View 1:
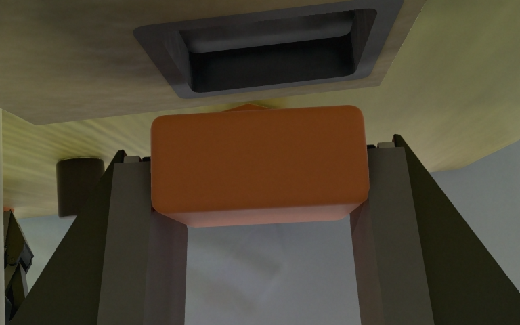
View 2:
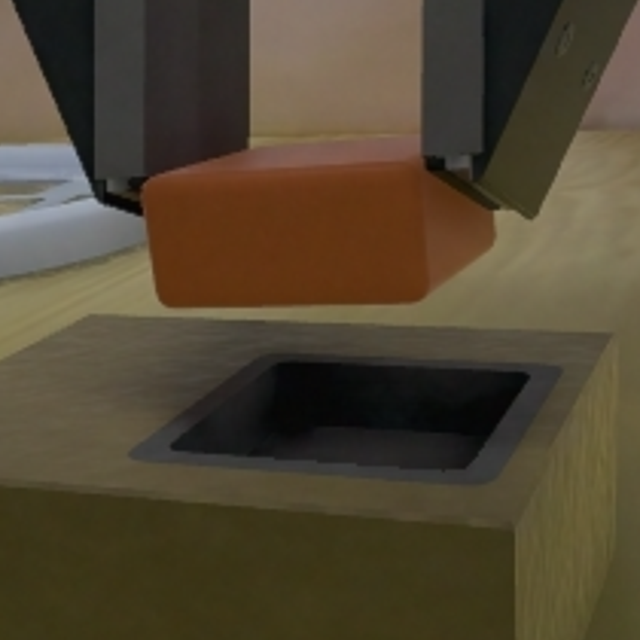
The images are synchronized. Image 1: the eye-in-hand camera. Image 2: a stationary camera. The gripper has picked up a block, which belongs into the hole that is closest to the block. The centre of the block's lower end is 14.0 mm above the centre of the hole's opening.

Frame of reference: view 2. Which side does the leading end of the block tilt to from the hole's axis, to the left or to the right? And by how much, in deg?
Right, 2°
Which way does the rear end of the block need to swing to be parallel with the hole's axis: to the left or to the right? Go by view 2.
Right
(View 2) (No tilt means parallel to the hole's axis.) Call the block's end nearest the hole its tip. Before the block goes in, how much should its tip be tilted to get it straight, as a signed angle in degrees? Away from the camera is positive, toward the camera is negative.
+3°
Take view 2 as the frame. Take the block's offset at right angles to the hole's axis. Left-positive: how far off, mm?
1.8 mm
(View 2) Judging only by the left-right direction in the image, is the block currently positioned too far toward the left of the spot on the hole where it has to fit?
Yes
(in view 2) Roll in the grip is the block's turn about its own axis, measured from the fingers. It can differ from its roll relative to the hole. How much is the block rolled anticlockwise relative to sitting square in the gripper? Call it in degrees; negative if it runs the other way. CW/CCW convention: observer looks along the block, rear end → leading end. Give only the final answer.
-1
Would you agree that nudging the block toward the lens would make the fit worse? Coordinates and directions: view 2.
No
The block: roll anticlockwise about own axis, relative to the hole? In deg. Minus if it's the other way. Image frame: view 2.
-1
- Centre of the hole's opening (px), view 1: [271, 57]
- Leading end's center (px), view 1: [259, 131]
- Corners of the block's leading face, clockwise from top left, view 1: [148, 112], [364, 100], [341, 146], [184, 154]
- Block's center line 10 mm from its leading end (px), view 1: [262, 190]
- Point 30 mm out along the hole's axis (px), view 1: [289, 225]
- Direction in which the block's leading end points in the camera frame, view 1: [-0.05, -0.98, 0.18]
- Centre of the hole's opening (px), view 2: [359, 408]
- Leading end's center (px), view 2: [335, 280]
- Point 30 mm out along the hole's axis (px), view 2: [344, 143]
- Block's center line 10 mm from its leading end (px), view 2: [326, 192]
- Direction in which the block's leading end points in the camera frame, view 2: [0.10, 0.95, 0.30]
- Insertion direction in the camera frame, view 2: [0.05, 0.94, 0.34]
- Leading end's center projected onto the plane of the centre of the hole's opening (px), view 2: [343, 397]
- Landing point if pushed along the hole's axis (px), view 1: [251, 52]
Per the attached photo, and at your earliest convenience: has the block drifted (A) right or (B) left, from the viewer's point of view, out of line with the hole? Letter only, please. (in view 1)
B
